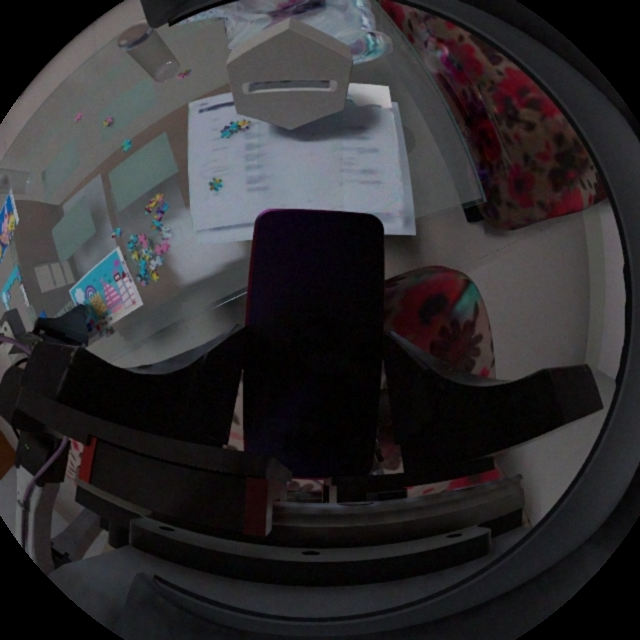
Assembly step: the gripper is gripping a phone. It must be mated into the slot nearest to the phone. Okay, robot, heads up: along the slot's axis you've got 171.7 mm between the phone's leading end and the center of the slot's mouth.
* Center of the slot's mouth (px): (289, 85)
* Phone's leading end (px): (320, 211)
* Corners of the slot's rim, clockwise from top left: (246, 83), (332, 80), (331, 90), (248, 93)
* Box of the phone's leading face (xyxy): [266, 207, 375, 218]
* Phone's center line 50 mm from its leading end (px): (316, 287)
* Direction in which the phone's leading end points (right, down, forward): [0.05, -1.00, 0.06]
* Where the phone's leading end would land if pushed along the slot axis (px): (312, 77)
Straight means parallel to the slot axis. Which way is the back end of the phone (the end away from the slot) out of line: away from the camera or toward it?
Away from the camera
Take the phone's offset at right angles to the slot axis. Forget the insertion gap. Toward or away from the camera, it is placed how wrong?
Too much toward the camera
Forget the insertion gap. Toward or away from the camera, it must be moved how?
Away from the camera
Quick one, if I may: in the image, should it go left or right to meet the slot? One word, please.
left
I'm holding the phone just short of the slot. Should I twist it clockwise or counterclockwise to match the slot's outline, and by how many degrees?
Clockwise, 2.2 degrees.
